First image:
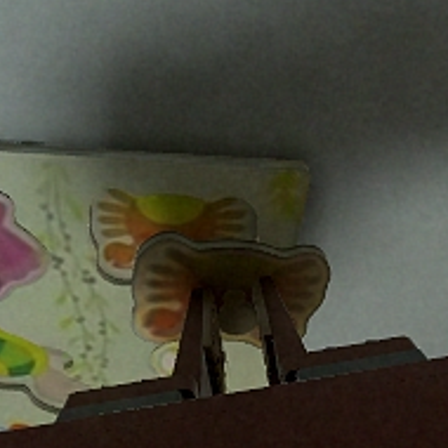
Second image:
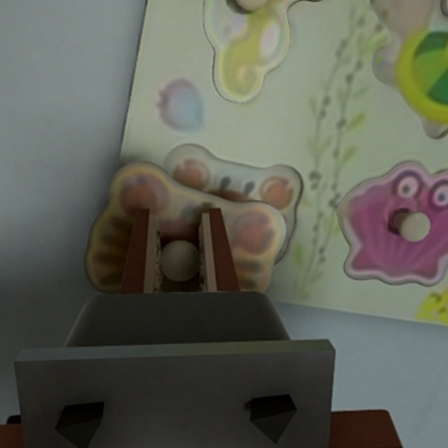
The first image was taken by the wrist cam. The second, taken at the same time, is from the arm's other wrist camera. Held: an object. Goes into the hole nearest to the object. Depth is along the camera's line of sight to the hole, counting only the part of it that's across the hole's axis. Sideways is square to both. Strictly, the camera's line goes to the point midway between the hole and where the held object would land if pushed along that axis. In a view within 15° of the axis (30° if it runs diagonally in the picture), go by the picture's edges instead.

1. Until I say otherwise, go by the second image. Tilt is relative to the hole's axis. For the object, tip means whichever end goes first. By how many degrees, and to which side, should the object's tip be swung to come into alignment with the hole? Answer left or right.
4 degrees, left
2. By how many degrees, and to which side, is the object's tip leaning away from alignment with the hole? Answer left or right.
4 degrees, right
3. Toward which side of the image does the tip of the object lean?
Right
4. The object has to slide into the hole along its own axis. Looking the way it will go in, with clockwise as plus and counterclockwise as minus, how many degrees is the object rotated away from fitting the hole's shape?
+6°
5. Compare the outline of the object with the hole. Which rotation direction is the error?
Clockwise
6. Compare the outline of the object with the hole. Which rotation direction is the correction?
Counterclockwise
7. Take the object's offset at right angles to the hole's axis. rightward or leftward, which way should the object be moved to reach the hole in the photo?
rightward
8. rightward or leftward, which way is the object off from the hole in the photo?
leftward
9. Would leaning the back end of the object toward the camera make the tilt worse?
Yes
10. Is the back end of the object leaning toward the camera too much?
Yes
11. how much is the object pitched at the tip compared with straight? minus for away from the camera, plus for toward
-4°
